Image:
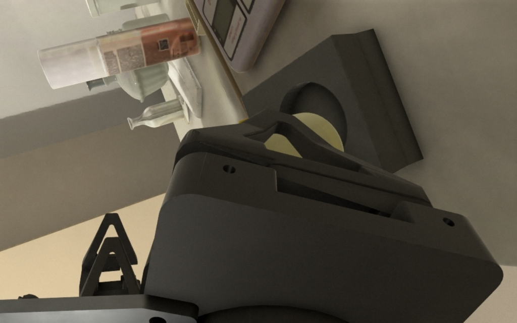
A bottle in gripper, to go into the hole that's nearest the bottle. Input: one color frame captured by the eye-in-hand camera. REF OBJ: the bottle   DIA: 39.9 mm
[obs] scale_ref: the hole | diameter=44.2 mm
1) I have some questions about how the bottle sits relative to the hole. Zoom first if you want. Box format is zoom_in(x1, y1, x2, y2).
zoom_in(190, 70, 420, 300)
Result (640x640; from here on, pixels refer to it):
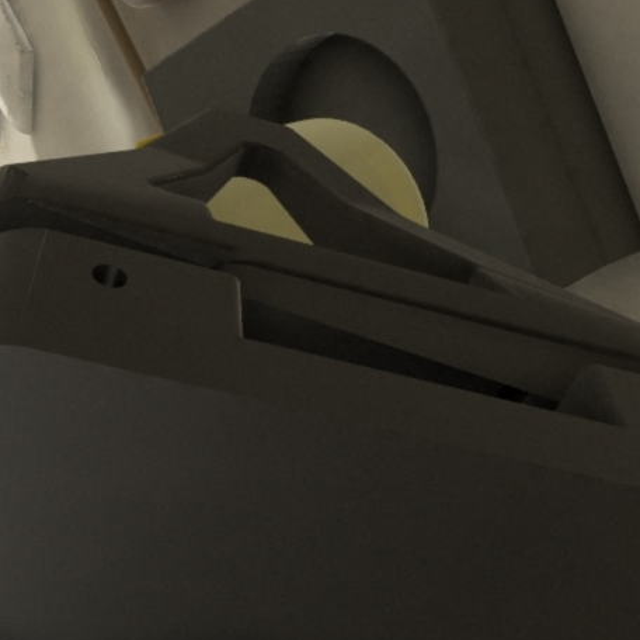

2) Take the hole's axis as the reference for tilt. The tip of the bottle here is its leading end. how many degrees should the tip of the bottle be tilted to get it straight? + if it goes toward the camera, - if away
+4°

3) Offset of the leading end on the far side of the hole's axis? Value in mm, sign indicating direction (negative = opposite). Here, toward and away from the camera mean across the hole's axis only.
-0.3

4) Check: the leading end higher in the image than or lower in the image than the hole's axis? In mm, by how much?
12.6 mm lower
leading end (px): [337, 226]
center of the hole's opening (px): [334, 154]
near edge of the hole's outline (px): [429, 119]
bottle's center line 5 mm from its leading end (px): [321, 232]
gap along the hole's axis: 6.0 mm
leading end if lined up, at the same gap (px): [314, 160]
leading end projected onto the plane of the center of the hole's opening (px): [357, 218]
